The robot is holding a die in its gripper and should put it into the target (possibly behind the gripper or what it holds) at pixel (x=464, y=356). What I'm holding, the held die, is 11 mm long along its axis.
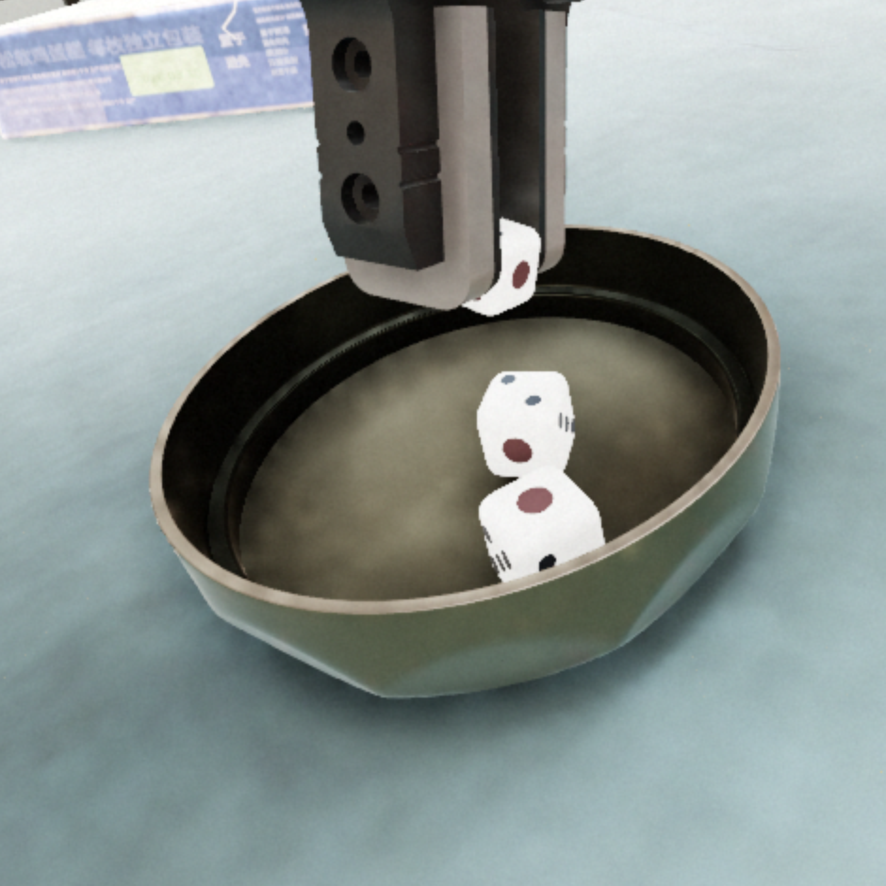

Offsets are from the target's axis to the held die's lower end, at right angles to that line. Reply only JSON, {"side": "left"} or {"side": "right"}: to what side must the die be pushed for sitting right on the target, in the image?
{"side": "left"}

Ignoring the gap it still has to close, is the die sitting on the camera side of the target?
No

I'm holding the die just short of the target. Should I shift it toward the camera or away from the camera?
I should shift it toward the camera.

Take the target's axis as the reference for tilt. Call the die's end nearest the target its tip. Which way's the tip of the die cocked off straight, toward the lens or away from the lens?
Toward

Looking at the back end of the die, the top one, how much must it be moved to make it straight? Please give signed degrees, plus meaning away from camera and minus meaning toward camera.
-4°

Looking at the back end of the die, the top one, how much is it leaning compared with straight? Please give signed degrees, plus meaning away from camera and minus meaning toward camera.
+4°

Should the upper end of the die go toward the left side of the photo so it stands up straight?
Yes

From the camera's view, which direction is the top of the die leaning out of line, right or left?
Right
